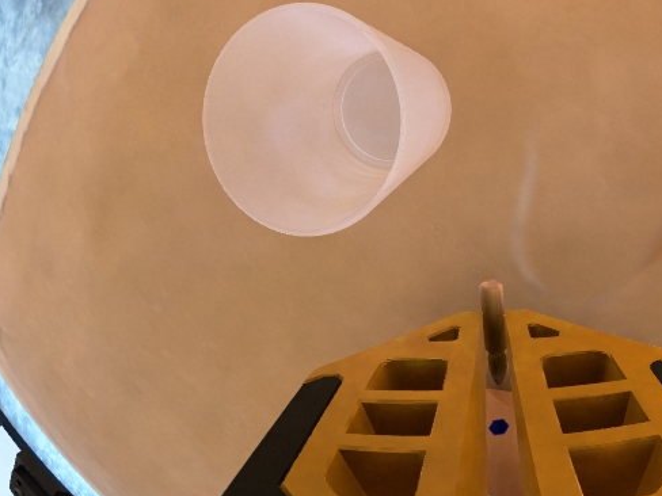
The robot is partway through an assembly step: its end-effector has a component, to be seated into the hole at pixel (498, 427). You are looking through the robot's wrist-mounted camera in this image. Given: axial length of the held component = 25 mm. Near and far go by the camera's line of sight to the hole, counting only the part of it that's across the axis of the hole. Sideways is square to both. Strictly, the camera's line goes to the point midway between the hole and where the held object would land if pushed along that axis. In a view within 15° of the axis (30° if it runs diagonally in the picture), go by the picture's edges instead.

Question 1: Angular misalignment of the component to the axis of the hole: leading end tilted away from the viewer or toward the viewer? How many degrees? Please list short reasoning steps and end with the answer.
Leading end at (499, 382)
20 mm back along its center line: (492, 306)
If it were straight, that would be at (474, 324)
The difference has a component of 13.3 px away from the viewer
At about 3.69 px/mm, that's 13.3 / 3.69 = 3.6 mm
Its rear end leans asin(3.6 / 20) = 10° that way, so its leading end points toward the viewer
=> 10° toward

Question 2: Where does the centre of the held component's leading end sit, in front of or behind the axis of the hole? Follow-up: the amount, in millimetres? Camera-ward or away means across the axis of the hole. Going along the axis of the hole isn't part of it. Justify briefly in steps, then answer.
Leading end at (499, 382), hole at (498, 427)
Gap along the axis ≈ 32.1 mm
Pushed straight in, it lands at (527, 446)
Its miss has a component of 29.1 px toward the viewer
Scale that way ≈ 3.08 px/mm
Offset = 29.1 / 3.08 = 9.4 mm
=> 9.4 mm in front

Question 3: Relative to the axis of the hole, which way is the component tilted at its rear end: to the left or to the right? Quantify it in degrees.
13° right

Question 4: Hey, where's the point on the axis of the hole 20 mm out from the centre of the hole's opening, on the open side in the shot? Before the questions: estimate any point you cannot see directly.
(479, 389)

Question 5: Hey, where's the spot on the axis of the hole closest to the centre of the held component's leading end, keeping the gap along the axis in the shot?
(466, 361)
